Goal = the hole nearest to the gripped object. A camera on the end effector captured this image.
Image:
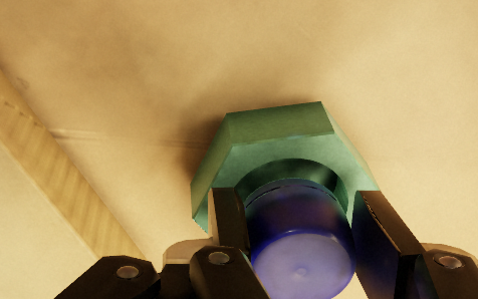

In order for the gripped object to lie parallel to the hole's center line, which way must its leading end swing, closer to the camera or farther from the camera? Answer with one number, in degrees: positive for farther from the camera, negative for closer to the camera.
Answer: -1
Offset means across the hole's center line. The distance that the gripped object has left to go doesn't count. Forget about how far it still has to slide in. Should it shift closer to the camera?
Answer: Yes
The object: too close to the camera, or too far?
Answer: Too far
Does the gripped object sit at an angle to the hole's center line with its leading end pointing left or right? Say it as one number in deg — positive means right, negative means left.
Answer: 1
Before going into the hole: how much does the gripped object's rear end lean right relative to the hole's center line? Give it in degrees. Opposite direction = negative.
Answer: -1
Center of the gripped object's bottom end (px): (288, 218)
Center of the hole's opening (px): (287, 208)
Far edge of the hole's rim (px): (299, 252)
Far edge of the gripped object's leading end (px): (299, 256)
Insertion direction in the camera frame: [-0.01, -0.52, 0.86]
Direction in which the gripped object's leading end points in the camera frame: [0.01, -0.51, 0.86]
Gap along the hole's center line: 2 mm
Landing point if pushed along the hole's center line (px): (287, 214)
